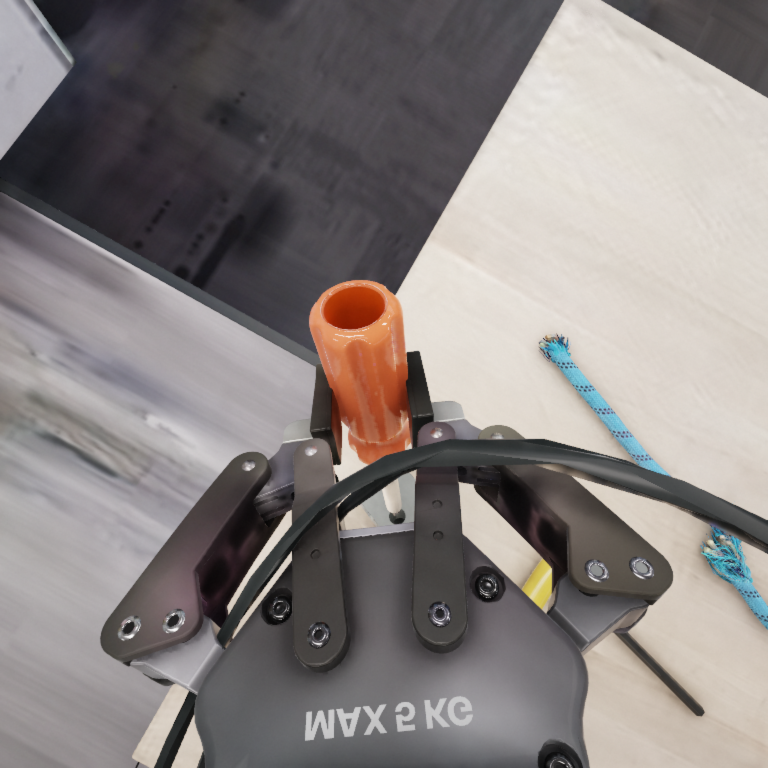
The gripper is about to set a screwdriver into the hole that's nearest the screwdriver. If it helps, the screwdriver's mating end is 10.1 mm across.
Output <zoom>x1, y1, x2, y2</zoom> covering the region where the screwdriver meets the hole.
<zoom>350, 480, 450, 580</zoom>
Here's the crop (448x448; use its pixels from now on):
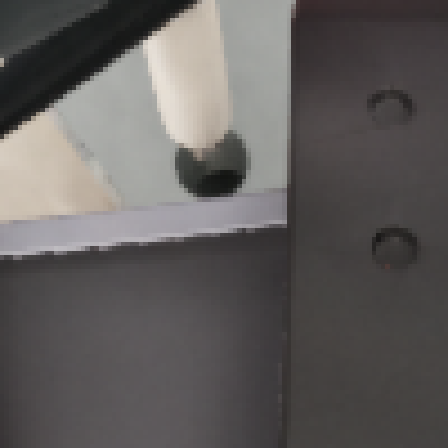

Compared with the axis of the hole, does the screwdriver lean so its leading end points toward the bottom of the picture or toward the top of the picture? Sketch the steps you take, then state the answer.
Leading end at (204, 148)
30 mm back along its center line: (189, 74)
If it were straight, that would be at (189, 95)
The difference has a component of 20.3 px toward the top of the picture
At about 7.38 px/mm, that's 20.3 / 7.38 = 2.8 mm
Its rear end leans asin(2.8 / 30) = 5° that way, so its leading end points toward the bottom of the picture
=> down

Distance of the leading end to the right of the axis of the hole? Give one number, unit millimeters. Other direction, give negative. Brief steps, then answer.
Leading end at (204, 148), hole at (211, 162)
Gap along the axis ≈ 24.9 mm
Pushed straight in, it lands at (214, 185)
Its miss has a component of 2.6 px right
Scale that way ≈ 6.22 px/mm
Offset = 2.6 / 6.22 = 0.4 mm
=> 0.4

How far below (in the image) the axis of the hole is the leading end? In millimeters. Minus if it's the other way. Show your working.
Leading end at (204, 148), hole at (211, 162)
Gap along the axis ≈ 24.9 mm
Pushed straight in, it lands at (214, 185)
Its miss has a component of 23.5 px toward the bottom of the picture
Scale that way ≈ 6.38 px/mm
Offset = 23.5 / 6.38 = 3.7 mm
=> 3.7
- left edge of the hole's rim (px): (174, 162)
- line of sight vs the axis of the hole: 13 deg
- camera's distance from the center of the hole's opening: 32.0 cm
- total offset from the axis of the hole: 3.7 mm
